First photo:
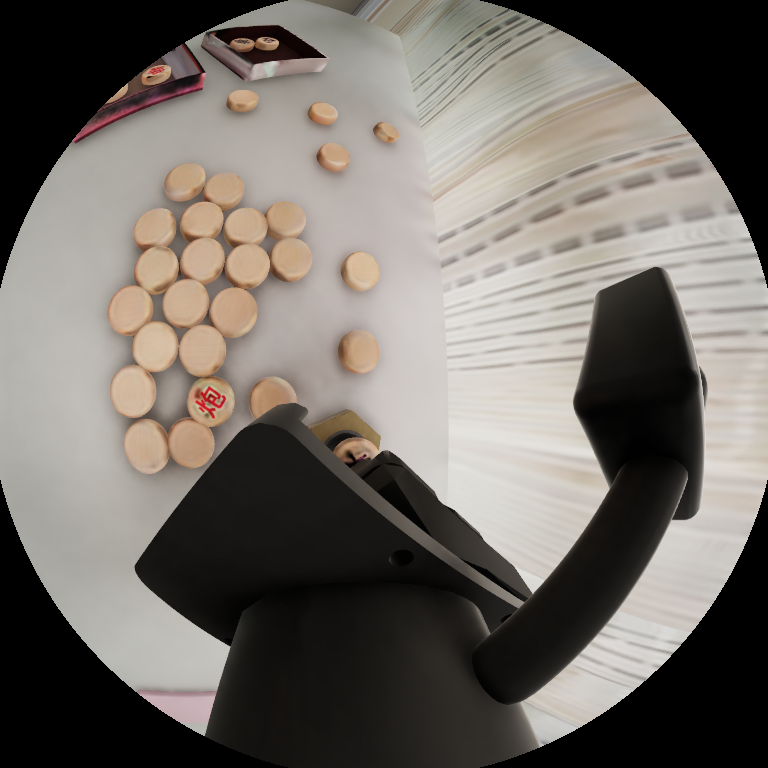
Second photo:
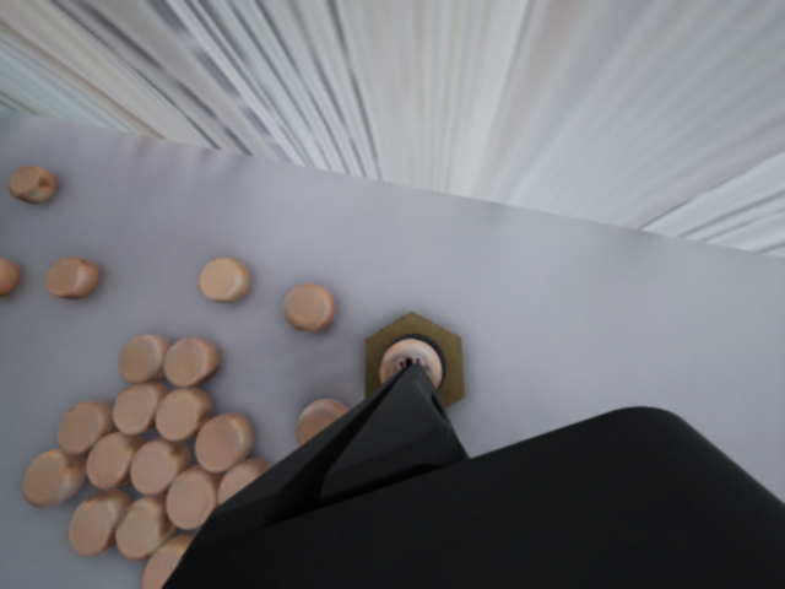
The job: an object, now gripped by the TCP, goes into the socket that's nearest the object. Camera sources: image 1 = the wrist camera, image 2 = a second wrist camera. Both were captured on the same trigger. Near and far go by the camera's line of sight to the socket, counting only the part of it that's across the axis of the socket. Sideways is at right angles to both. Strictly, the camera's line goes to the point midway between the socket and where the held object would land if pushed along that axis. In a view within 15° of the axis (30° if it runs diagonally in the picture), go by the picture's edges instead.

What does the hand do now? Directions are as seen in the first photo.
Swing the object's tail end 7.6° toward the top of the picture and 15.6° further from the camera, pivoting on its leading end. Then push it straight in.
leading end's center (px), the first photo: (354, 459)
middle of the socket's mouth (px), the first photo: (345, 455)
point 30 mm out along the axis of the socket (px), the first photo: (371, 467)
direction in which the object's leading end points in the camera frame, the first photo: [-0.29, 0.03, 0.96]
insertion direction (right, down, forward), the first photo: [-0.56, 0.01, 0.83]
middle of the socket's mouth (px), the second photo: (413, 367)
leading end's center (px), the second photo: (412, 367)
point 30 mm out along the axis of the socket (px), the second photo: (410, 370)
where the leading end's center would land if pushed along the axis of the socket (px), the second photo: (413, 366)
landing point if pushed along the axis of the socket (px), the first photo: (345, 455)
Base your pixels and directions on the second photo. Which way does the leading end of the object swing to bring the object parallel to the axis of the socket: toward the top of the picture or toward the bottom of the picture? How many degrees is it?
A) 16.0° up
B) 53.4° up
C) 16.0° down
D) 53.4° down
C
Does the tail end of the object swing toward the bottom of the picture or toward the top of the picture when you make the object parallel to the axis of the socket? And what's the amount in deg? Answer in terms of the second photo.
16.0° up
